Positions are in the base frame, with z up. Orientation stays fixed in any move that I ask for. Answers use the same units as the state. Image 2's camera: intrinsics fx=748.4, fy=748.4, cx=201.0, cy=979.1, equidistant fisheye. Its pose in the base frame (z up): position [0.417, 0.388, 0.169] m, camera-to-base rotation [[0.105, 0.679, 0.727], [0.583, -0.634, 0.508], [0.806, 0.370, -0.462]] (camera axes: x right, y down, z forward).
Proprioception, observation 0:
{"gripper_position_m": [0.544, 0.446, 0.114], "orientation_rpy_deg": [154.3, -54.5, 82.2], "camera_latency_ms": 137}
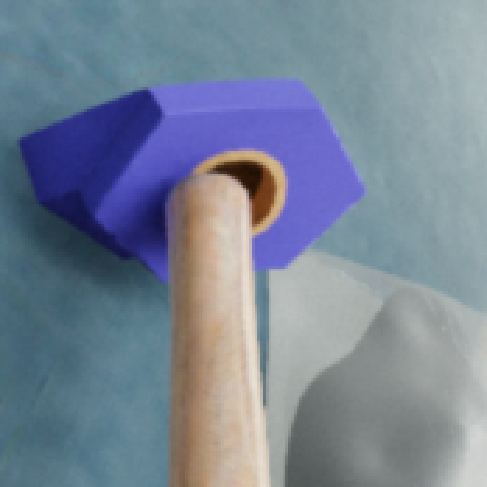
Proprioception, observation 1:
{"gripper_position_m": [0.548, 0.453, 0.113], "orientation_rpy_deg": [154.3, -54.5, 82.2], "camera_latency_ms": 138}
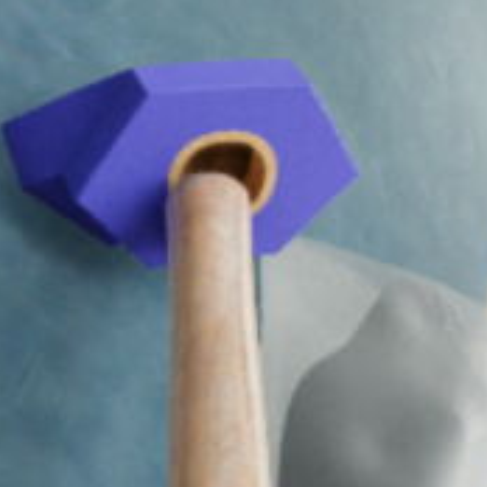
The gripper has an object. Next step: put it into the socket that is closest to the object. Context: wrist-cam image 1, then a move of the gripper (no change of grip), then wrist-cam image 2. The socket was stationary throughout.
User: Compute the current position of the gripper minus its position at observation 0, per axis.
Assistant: [0.004, 0.007, -0.001]

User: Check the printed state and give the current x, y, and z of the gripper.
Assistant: [0.548, 0.453, 0.113]
